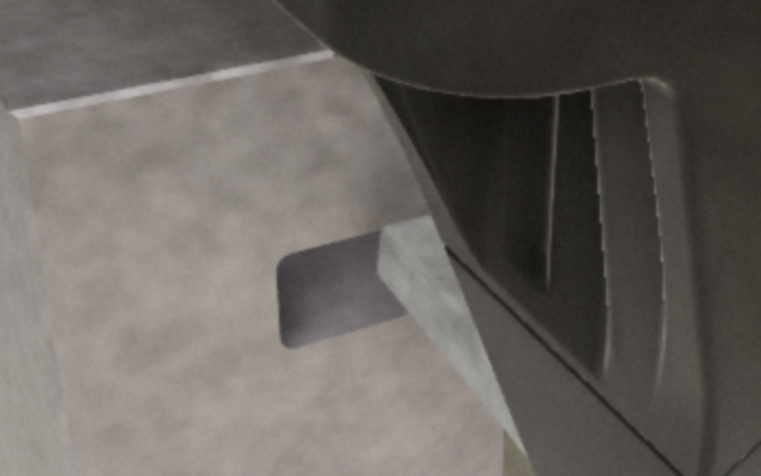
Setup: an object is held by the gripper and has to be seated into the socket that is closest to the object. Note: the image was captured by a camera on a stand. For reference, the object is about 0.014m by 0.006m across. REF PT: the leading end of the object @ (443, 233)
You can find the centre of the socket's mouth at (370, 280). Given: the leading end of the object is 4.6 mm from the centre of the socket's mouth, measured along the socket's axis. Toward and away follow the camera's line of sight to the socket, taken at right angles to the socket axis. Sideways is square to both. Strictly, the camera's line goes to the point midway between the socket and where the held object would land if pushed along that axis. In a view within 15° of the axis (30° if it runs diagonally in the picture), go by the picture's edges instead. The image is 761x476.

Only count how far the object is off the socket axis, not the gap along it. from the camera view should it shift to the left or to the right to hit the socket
to the left

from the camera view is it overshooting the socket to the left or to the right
to the right

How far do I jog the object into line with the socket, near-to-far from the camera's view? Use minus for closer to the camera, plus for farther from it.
+2.1 mm

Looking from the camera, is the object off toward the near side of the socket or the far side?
Near side

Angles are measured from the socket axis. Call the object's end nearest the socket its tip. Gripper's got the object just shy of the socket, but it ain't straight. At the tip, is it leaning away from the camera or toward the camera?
Toward

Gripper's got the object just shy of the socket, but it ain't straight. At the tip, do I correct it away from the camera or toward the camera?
Away

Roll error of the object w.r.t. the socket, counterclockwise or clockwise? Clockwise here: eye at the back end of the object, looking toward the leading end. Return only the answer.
clockwise

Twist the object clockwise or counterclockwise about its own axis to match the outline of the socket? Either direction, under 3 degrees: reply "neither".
neither
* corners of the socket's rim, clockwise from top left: (275, 257), (457, 209), (457, 300), (281, 352)
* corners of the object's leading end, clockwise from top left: (376, 222), (512, 191), (505, 242), (373, 275)
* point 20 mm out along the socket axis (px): (475, 391)
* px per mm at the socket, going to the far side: 8.0
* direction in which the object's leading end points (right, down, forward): [-0.59, -0.57, 0.57]
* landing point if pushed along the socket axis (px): (420, 210)
